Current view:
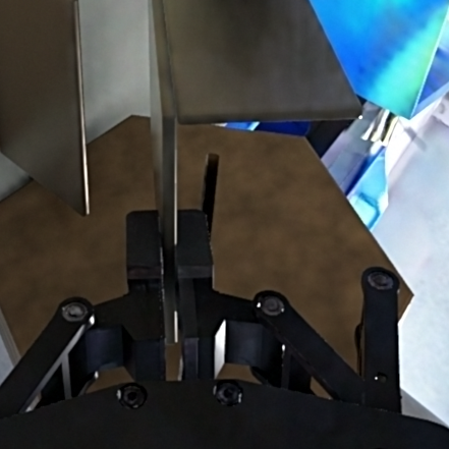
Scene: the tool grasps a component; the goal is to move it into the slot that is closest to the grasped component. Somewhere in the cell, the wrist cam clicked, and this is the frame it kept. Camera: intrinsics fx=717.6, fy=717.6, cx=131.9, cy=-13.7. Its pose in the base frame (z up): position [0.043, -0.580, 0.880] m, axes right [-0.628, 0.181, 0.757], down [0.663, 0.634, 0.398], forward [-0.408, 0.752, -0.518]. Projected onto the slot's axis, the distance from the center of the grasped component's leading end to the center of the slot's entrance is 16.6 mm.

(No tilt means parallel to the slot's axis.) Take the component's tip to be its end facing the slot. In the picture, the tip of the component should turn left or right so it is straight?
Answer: left

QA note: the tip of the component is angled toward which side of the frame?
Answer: Right

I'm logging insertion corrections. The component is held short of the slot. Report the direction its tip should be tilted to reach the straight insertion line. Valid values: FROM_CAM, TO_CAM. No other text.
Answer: FROM_CAM
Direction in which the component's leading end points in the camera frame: [0.03, 0.88, 0.47]

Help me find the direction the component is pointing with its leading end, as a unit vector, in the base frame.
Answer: [0.38, 0.92, 0.13]

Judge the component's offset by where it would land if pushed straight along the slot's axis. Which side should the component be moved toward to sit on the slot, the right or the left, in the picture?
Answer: right

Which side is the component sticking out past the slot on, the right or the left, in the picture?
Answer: left

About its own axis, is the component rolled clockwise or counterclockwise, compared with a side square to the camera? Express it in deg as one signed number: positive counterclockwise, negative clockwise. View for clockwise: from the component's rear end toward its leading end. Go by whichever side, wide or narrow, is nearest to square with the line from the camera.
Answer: 2.6

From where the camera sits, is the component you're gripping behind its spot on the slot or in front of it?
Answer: Behind

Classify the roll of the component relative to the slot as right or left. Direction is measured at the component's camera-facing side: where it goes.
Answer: Right

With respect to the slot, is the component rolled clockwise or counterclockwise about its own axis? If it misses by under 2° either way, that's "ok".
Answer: Counterclockwise
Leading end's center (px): [161, 221]

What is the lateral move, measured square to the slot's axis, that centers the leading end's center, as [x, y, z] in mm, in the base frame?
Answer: [-5.6, 1.4, 10.7]
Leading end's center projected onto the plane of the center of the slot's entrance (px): [161, 252]

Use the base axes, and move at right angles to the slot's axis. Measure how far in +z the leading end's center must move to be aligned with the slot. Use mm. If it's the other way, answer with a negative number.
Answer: 10.7
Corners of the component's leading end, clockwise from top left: [150, 134], [159, 134], [176, 343], [164, 343]
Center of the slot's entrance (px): [200, 260]
